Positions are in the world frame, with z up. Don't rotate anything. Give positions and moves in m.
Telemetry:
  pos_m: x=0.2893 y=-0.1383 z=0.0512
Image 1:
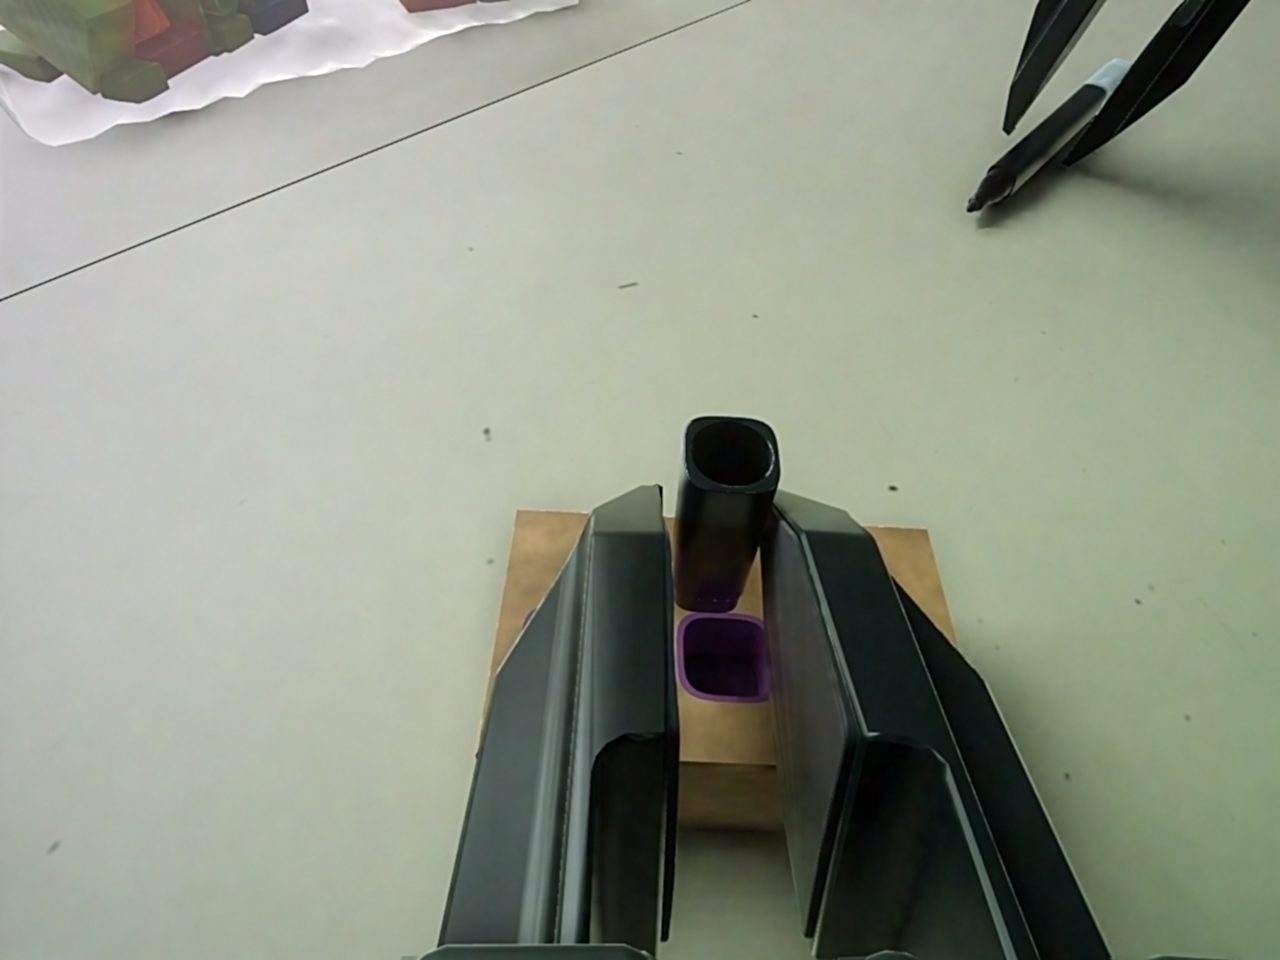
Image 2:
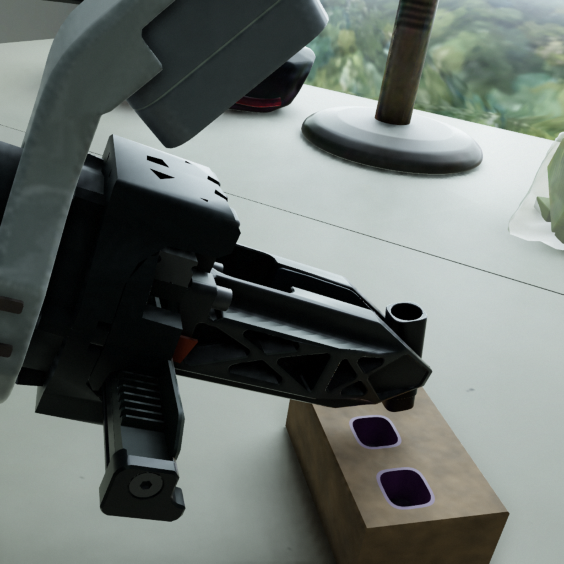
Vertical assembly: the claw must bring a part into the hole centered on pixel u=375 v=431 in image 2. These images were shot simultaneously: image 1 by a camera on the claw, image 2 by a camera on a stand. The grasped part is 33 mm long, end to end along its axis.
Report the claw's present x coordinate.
0.2893 m
